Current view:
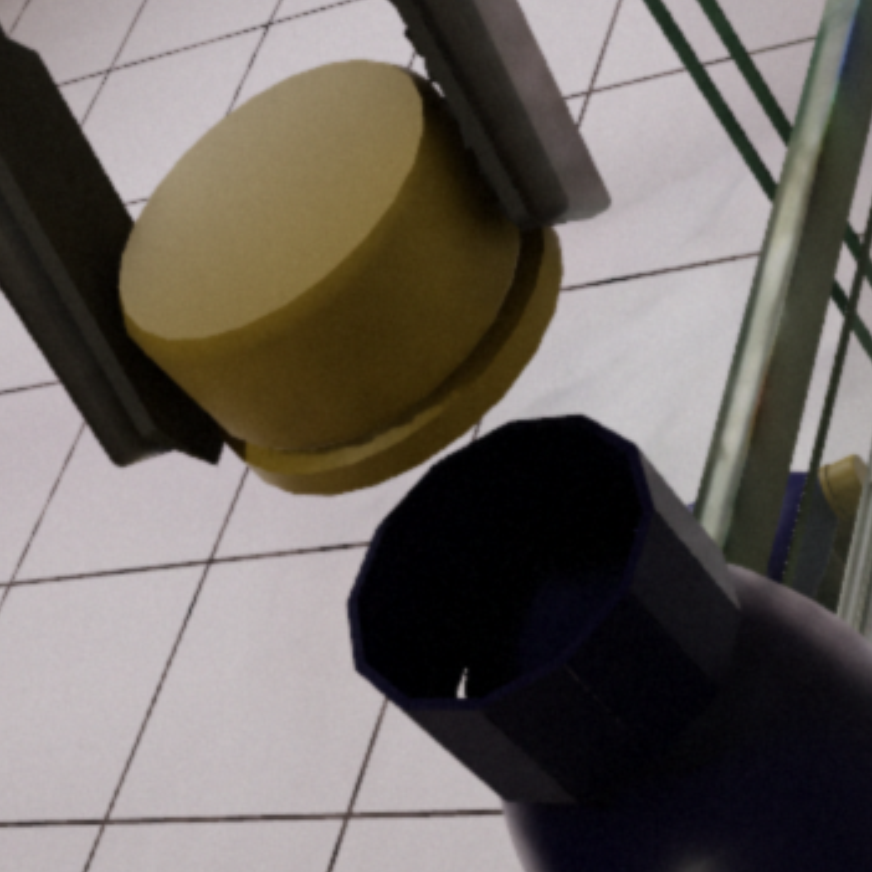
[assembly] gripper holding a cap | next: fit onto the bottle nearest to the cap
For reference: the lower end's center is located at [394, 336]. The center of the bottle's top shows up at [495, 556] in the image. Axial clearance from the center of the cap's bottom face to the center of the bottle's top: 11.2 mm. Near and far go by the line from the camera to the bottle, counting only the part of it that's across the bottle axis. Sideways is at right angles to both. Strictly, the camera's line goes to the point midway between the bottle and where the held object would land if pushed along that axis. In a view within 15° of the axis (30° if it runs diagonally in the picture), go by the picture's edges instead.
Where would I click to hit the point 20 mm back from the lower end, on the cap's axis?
[293, 223]
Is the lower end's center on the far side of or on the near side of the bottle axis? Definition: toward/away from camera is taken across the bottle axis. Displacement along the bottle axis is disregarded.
Far side
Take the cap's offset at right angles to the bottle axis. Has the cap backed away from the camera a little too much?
Yes
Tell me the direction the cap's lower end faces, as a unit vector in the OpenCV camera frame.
[0.46, 0.55, 0.70]
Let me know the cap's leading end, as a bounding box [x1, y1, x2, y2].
[235, 188, 563, 496]
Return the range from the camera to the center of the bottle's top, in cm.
22.0 cm
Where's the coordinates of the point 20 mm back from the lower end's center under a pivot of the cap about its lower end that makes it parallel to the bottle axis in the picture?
[293, 223]
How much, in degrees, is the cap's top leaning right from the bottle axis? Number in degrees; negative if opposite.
0
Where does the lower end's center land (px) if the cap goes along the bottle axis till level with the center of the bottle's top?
[446, 394]
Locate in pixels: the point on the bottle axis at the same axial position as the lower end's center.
[440, 499]
